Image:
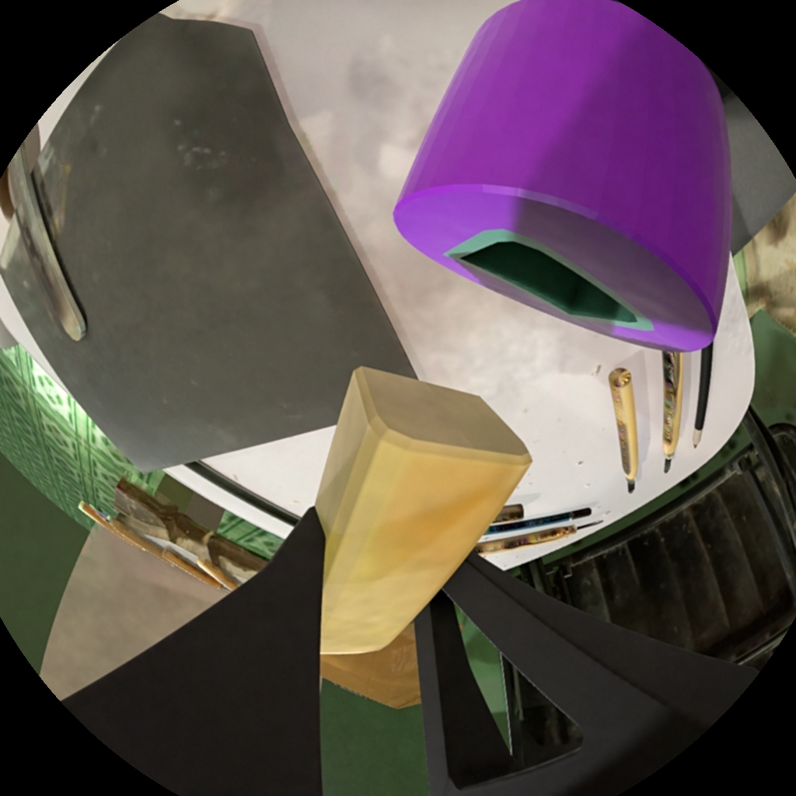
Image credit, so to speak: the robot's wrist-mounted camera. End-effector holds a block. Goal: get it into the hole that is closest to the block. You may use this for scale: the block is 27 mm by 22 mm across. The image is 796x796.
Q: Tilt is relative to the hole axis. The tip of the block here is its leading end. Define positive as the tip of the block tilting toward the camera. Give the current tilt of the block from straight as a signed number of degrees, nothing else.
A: 7.1
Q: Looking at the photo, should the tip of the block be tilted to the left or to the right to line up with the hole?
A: To the left.
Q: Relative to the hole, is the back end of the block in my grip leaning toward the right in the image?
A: No
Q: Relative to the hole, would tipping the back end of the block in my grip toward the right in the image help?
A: Yes
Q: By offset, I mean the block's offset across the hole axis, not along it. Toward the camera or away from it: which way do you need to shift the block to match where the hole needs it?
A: Away
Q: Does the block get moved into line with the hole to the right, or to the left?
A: right
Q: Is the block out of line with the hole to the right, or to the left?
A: left
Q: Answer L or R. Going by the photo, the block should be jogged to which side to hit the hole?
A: R
